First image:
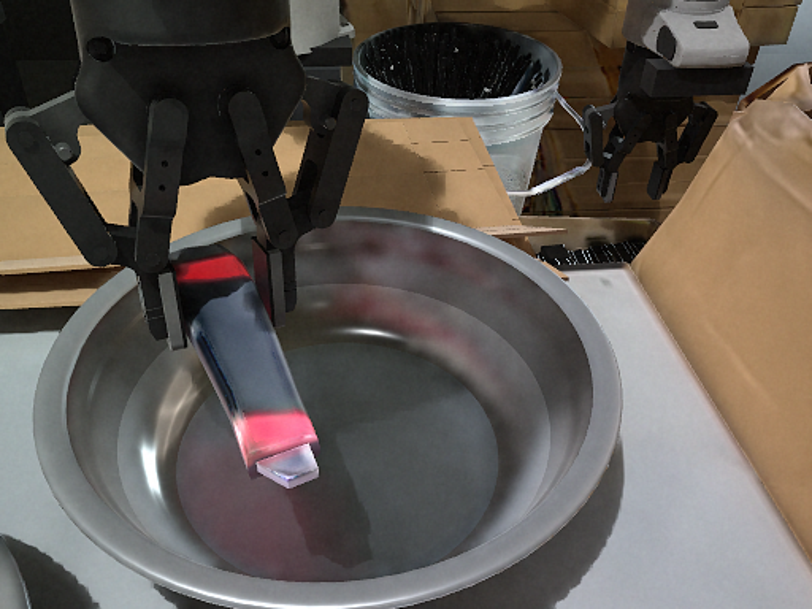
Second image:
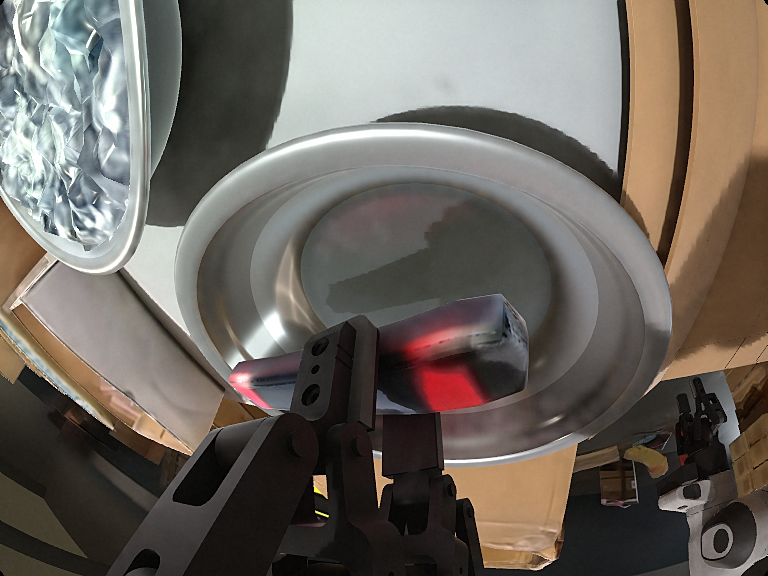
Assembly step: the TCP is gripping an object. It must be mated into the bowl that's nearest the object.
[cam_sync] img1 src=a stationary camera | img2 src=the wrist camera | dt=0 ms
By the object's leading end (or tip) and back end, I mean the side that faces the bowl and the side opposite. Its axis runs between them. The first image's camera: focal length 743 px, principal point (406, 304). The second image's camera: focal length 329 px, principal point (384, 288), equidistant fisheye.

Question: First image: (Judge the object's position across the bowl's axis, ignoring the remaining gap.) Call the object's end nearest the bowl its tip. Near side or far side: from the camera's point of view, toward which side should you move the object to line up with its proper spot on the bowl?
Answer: Far side

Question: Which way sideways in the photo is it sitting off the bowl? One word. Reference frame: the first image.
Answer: left

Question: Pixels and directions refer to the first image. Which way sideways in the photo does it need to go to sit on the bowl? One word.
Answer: right

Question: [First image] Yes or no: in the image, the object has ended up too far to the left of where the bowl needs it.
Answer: Yes
